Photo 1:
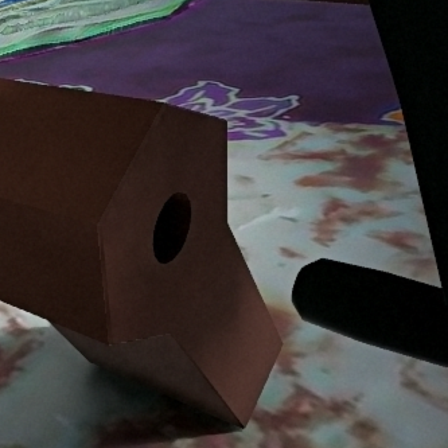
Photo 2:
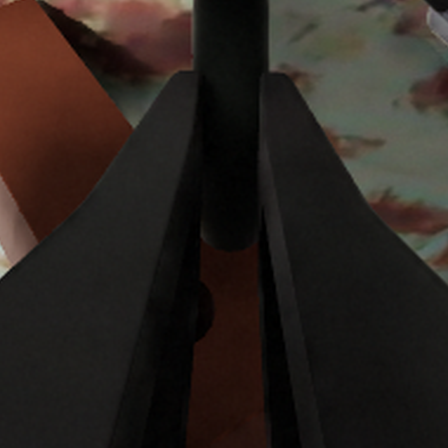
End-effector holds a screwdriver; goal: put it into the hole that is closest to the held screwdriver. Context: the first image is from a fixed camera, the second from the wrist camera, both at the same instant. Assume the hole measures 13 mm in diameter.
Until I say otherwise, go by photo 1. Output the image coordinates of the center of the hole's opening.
(172, 228)
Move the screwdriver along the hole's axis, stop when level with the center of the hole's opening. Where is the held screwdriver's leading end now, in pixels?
(146, 241)
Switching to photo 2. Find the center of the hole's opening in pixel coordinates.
(174, 309)
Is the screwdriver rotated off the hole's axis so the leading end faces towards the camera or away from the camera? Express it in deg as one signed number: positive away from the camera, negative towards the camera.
-1
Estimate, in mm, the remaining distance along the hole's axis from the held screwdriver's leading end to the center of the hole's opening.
25 mm
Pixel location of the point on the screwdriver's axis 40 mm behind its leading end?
(231, 23)
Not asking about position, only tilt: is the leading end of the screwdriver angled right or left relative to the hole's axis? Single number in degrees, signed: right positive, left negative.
+1
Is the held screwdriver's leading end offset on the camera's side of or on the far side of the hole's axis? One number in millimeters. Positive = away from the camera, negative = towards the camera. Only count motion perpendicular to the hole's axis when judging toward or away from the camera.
-2
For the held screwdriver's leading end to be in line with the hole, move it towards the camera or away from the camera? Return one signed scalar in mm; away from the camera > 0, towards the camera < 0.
+2
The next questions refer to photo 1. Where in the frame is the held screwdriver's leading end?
(299, 285)
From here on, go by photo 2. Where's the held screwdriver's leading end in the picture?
(230, 230)
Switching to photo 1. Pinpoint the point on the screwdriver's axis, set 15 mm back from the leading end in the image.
(415, 319)
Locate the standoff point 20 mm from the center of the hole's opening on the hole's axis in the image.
(287, 259)
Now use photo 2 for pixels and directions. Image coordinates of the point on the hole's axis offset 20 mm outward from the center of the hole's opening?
(171, 239)
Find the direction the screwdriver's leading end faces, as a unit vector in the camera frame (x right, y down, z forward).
[0.01, 0.73, 0.68]
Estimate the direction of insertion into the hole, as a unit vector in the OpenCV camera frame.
[-0.01, 0.72, 0.69]
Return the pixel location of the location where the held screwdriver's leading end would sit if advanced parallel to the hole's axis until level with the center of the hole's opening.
(227, 319)
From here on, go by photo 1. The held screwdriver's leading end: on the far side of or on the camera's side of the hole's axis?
camera's side
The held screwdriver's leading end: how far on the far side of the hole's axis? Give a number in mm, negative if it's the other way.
-8
